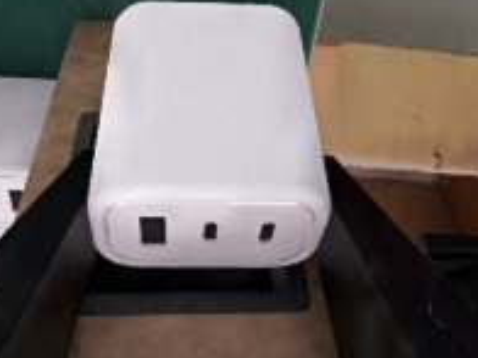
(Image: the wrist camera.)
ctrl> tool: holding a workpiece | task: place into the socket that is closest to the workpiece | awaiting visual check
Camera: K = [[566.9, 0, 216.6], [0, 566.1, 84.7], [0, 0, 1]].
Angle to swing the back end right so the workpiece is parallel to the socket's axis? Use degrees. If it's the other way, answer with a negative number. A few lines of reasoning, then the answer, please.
Leading end at [204, 166]
20 mm back along its center line: [208, 111]
If it were straight, that would be at [207, 99]
The difference has a component of 1.0 px right
At about 4.66 px/mm, that's 1.0 / 4.66 = 0.2 mm
Its back end leans asin(0.2 / 20) = 1° that way, so its leading end points left
Final answer: -1
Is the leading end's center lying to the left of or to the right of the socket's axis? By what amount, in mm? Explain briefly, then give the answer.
Leading end at [204, 166], socket at [177, 194]
Gap along the axis ≈ 10.4 mm
Pushed straight in, it lands at [203, 196]
Its miss has a component of 26.1 px right
Scale that way ≈ 4.03 px/mm
Offset = 26.1 / 4.03 = 6.5 mm
Final answer: right, 6.5 mm
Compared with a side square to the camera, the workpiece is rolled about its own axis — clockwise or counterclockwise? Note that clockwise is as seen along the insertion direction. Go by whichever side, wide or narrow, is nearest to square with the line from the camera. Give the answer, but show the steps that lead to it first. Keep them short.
Across its leading end, its midline runs from [128, 165] to [279, 167]
Square to the camera, that would run from [129, 160] to [279, 171]
So it's rolled about 4° counterclockwise
Final answer: counterclockwise
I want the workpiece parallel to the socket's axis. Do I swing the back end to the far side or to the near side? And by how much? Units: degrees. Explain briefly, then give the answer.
If it were straight, the workpiece would be seen about 46° from end-on
It's seen about 35° from end-on
Its back end leans 46 - 35 = 11° to the near side, so its leading end points to the far side
Final answer: far side, 11°
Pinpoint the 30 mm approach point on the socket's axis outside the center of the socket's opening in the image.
[177, 99]
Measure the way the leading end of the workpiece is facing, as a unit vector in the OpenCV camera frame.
[-0.06, 0.68, 0.73]
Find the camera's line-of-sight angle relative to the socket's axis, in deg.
43°
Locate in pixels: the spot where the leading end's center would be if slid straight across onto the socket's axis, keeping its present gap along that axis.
[177, 164]
